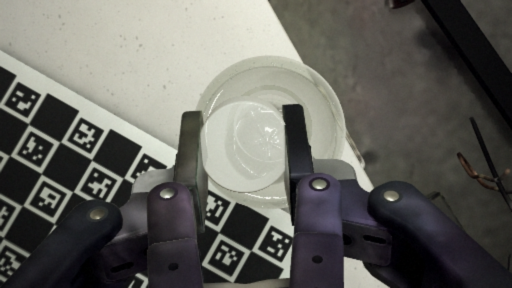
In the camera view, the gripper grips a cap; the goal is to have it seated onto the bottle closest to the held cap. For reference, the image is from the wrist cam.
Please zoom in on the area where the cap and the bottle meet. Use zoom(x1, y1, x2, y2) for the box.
zoom(140, 20, 370, 250)
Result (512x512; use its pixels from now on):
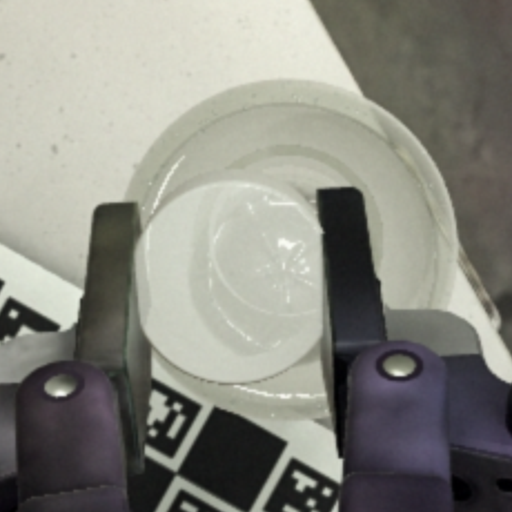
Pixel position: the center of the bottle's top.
(287,239)
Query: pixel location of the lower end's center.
(234,263)
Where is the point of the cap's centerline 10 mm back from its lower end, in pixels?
(233,275)
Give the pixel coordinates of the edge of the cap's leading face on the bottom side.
(234,357)
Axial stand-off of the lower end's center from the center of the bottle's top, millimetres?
Hard to tell when looking along the axis: roughly 8 to 32 mm. A look from the side would settle it.
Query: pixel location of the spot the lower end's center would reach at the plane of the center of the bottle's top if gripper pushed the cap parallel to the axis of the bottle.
(238,267)
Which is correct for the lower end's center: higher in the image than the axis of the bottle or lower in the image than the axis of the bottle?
Lower
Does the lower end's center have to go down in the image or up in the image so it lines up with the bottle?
Up
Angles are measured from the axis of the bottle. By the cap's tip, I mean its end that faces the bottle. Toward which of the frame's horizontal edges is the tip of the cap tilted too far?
Toward the top edge
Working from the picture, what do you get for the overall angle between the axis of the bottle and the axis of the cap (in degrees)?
11
